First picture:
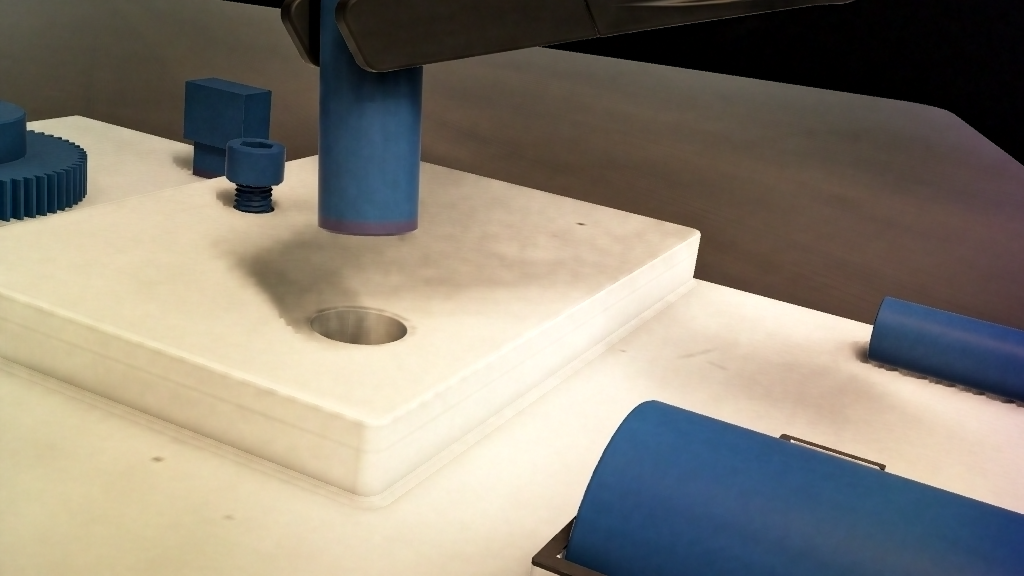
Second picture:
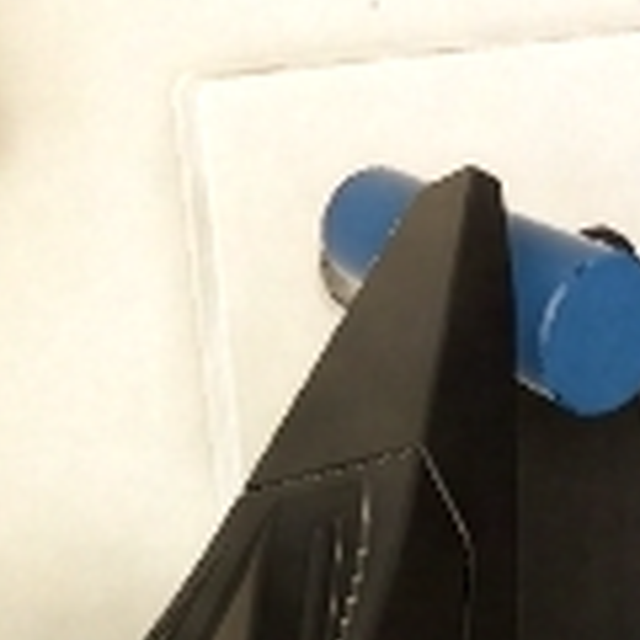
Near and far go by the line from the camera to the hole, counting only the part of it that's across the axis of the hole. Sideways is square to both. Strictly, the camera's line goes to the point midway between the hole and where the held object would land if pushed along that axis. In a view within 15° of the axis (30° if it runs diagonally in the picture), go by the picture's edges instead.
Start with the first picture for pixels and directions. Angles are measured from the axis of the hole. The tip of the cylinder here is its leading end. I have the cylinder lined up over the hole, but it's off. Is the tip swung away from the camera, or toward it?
Toward the camera.
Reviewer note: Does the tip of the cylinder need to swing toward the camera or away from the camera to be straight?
The tip needs to swing 8° away from the camera.
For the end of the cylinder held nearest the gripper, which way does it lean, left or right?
left
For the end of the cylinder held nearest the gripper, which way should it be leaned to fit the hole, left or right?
right
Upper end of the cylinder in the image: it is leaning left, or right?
left
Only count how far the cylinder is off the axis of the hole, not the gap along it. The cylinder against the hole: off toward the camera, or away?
toward the camera
